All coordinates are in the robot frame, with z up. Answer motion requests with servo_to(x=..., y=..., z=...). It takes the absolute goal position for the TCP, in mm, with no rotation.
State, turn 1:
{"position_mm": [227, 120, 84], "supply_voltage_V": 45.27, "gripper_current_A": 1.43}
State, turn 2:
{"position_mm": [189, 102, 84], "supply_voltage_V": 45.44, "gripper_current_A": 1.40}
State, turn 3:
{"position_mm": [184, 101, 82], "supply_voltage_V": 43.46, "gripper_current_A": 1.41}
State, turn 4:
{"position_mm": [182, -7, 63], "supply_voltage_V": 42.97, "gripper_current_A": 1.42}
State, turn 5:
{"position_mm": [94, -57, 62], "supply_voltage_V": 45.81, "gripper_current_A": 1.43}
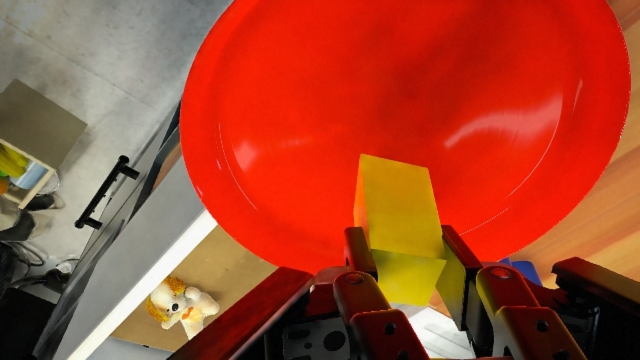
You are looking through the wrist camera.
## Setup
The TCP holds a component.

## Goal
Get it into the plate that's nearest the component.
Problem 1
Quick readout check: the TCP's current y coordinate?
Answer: -57

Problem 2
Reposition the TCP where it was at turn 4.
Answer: servo_to(x=182, y=-7, z=63)

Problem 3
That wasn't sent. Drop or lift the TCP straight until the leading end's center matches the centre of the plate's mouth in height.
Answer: servo_to(x=94, y=-57, z=48)

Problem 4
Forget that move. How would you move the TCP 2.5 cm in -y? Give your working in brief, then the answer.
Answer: Now at [94, -57, 62]
Move by [0, -25, 0]
x: 94 + 0 = 94
y: -57 - 25 = -82
z: 62 + 0 = 62
=> servo_to(x=94, y=-82, z=62)
